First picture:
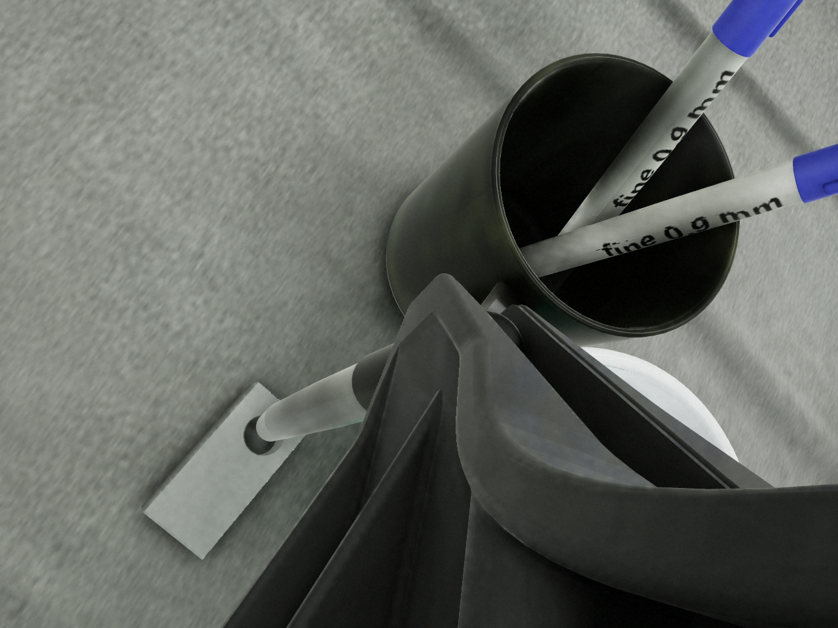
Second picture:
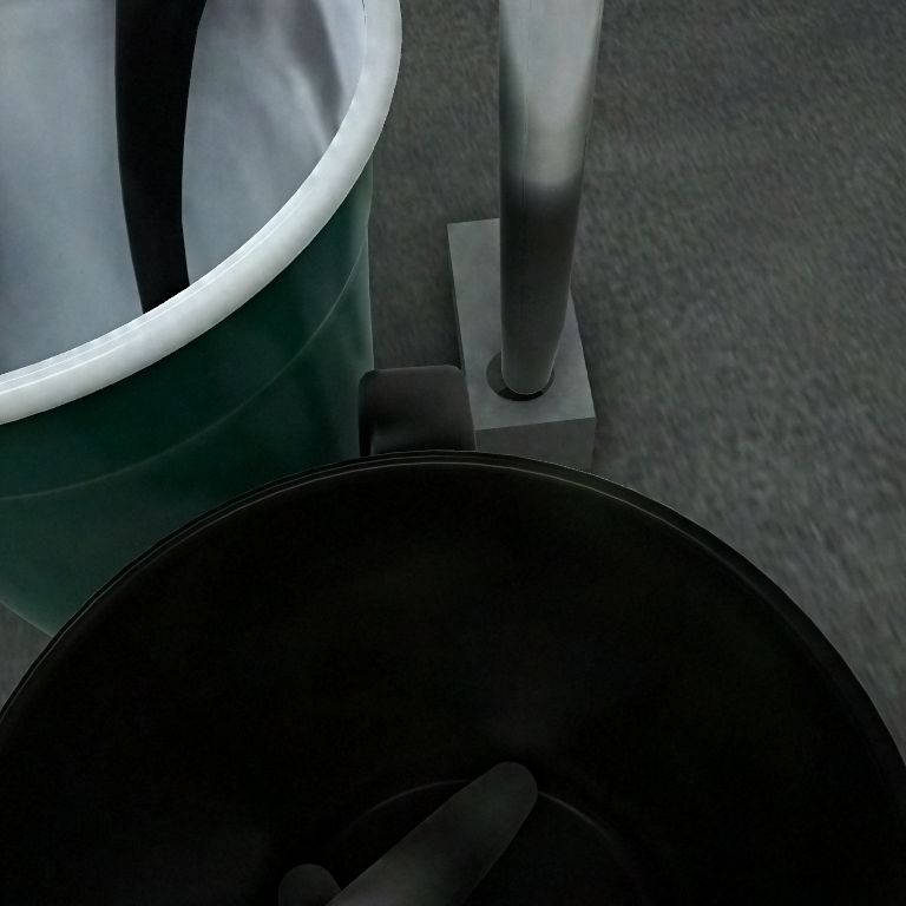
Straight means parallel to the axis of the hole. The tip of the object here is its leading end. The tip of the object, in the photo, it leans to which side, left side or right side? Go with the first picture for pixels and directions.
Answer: left
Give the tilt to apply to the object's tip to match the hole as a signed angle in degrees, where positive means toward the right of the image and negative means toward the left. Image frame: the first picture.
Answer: +2°
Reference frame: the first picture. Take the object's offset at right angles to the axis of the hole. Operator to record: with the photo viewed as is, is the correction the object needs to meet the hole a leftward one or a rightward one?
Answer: Leftward
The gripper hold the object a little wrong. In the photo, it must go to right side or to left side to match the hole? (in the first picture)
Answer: Left side
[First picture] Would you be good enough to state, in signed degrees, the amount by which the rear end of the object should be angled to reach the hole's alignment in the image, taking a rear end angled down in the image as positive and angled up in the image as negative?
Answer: +6°
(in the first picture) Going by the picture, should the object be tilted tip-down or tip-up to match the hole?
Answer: tip-up
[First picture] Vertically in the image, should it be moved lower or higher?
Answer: Lower
